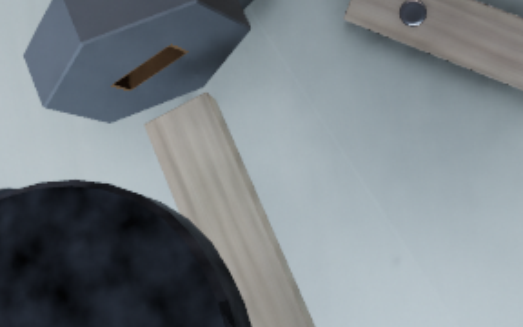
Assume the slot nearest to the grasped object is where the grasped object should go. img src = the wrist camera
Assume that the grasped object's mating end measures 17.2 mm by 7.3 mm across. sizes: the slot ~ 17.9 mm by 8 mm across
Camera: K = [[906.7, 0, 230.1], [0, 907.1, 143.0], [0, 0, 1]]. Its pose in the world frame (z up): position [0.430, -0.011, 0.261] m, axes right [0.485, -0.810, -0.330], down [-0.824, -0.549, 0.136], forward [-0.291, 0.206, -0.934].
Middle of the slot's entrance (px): (149, 68)
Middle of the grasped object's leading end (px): (179, 111)
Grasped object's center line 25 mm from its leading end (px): (219, 204)
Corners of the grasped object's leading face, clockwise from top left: (142, 124), (206, 90), (215, 98), (154, 131)
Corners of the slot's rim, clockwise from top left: (113, 84), (169, 45), (186, 52), (131, 89)
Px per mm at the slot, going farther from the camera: 1.7
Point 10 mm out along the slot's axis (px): (164, 103)
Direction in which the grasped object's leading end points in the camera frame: [-0.38, -0.87, 0.32]
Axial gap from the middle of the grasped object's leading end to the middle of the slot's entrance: 15 mm
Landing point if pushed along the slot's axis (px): (157, 59)
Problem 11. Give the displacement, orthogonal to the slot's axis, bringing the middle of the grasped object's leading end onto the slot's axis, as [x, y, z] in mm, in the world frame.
[-3.4, 1.2, -1.7]
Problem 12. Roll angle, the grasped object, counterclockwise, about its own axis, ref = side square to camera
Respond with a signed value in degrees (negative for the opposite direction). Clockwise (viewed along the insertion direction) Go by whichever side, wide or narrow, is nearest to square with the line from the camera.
13
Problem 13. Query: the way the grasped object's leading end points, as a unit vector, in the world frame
[0.43, 0.85, -0.29]
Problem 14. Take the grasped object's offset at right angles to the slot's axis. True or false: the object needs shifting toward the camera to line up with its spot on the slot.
False
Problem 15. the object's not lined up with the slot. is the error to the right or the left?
to the right
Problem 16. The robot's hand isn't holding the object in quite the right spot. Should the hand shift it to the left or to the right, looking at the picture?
It should shift it to the left.
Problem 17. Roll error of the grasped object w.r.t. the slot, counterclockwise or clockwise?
Clockwise
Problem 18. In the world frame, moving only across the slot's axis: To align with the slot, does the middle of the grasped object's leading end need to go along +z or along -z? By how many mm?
2 mm -z
